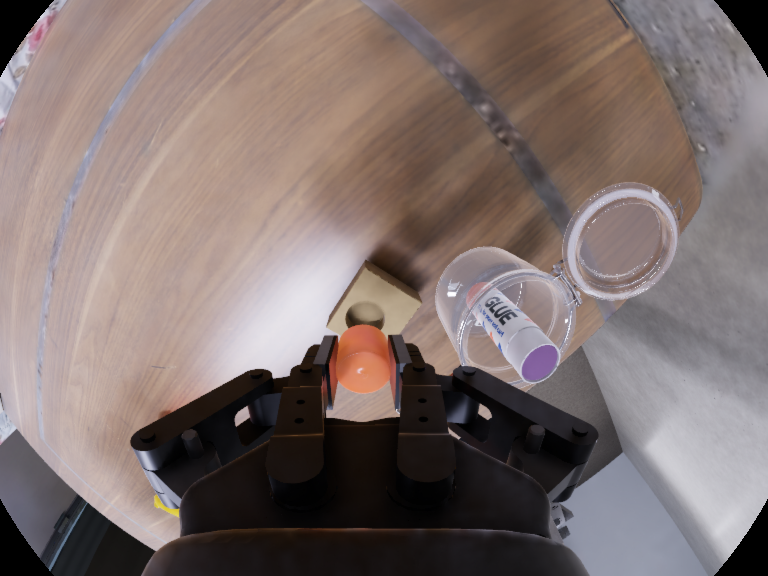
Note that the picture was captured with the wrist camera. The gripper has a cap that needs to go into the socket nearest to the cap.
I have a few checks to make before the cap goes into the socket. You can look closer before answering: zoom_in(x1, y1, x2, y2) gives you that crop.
zoom_in(250, 240, 420, 410)
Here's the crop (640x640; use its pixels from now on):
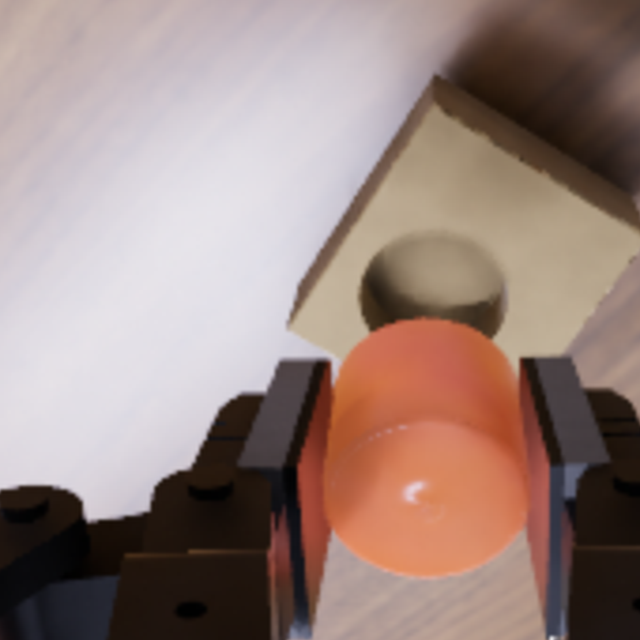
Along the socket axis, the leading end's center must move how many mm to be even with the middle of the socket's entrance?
51.5 mm
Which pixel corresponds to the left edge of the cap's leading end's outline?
[333, 398]
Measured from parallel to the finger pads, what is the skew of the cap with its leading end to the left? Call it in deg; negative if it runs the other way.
0
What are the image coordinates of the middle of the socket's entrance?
[433, 299]
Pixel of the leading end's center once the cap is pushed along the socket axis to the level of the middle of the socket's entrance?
[431, 260]
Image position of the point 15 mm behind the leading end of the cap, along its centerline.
[426, 459]
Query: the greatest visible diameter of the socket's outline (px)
149
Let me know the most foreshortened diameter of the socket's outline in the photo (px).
134
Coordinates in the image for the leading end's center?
[426, 400]
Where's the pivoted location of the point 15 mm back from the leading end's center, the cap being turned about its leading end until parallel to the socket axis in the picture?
[425, 457]
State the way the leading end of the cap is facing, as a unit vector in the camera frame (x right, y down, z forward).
[-0.06, -0.35, 0.93]
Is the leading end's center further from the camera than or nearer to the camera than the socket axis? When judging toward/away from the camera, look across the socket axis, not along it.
Nearer
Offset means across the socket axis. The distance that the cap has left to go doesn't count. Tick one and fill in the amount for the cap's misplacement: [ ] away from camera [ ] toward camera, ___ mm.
Toward camera, 8.0 mm
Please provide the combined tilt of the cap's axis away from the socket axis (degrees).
2
